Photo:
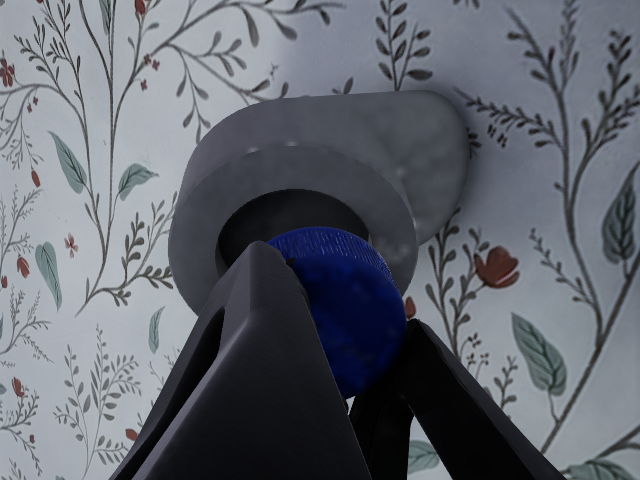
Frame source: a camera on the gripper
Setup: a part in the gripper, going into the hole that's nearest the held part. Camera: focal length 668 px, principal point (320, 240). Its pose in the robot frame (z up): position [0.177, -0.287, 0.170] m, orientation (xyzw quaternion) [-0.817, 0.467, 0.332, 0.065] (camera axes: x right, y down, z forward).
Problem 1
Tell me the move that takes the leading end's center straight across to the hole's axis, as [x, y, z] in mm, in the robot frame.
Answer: [-1.3, 2.0, 1.9]
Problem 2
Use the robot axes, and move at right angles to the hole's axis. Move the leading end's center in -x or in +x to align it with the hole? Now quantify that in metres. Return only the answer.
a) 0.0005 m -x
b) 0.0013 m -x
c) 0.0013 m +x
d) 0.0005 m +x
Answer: b
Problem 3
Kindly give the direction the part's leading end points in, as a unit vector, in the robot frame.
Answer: [-0.16, 0.71, -0.69]
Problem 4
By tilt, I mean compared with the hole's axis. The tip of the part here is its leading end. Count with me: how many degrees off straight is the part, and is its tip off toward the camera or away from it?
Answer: 8 degrees, away from the camera.
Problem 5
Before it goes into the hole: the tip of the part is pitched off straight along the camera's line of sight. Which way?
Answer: Away from the lens
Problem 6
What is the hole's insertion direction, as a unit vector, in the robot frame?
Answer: [0.00, 0.69, -0.73]
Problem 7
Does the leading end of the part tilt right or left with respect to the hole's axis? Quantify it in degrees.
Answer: Left, 6°
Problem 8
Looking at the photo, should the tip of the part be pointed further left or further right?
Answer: It should be pointed further right.
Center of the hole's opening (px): (294, 259)
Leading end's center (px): (313, 301)
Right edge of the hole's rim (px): (373, 254)
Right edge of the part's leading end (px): (393, 292)
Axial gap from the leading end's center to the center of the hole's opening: 0.0148 m
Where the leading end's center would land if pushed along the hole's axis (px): (309, 257)
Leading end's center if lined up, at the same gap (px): (296, 303)
